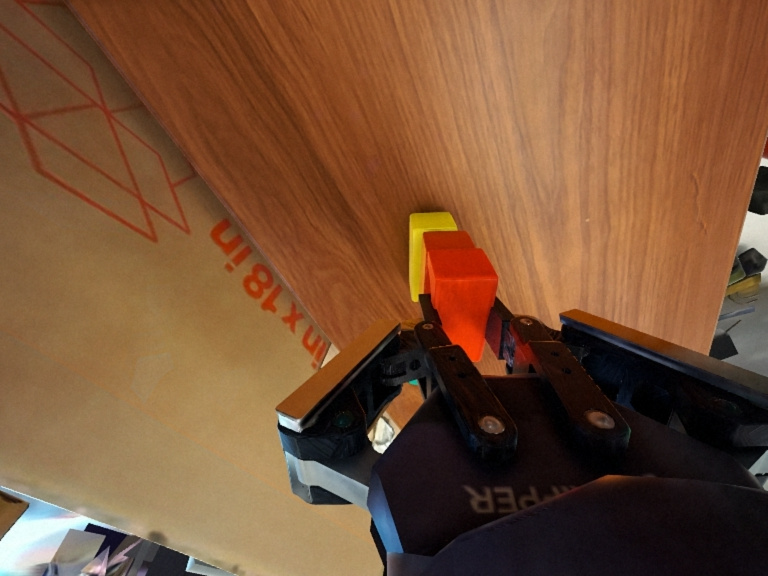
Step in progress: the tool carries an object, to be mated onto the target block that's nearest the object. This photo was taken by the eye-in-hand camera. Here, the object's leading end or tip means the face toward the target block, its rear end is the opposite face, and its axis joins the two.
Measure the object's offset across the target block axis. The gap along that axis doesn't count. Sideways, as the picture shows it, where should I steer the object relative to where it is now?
Further left
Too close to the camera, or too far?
Too close.
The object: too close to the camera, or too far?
Too close
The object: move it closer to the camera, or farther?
Farther
